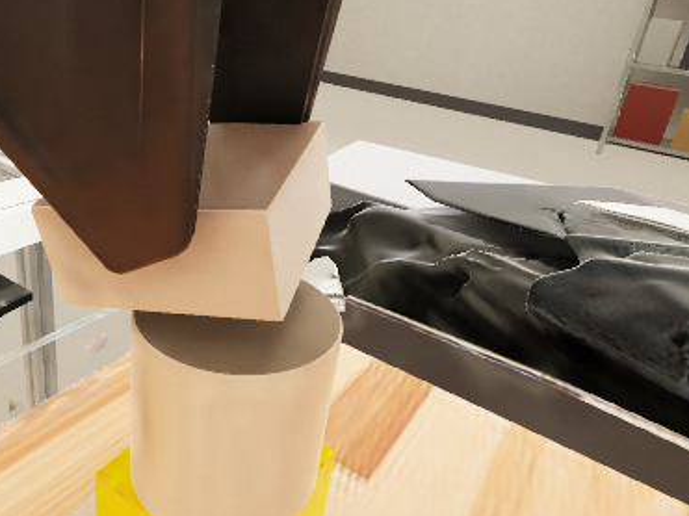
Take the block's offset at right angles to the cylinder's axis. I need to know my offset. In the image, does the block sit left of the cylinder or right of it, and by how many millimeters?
Left of it, 5 mm
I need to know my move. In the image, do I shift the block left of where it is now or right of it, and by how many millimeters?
Right of it, 5 mm
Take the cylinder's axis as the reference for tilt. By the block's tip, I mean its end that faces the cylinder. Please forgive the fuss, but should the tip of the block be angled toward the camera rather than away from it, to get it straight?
Yes
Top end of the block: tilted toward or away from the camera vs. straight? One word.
toward
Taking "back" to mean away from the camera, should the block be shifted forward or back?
forward
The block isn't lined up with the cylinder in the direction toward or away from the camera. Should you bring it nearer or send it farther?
Nearer
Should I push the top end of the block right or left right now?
Right
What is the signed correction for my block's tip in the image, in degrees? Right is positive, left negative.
-13°
